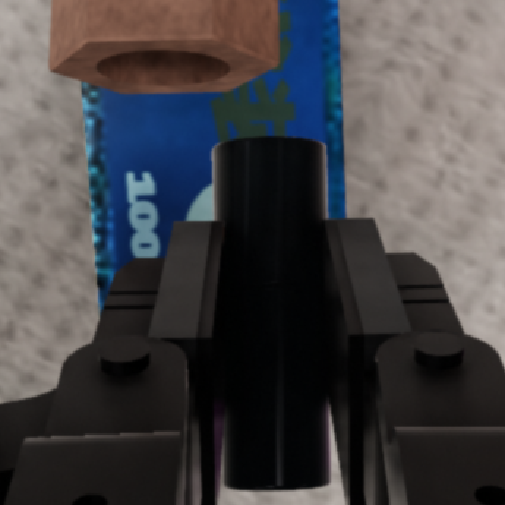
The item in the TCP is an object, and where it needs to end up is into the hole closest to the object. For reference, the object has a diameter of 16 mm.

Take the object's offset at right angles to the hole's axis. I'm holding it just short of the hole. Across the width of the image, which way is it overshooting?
To the right.
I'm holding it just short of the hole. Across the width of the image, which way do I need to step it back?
To the left.
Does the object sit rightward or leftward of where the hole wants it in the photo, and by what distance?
Rightward, 15.2 mm
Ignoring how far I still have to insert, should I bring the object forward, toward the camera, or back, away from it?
I should bring it back.
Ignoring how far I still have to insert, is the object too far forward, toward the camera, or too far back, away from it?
It's too far forward.
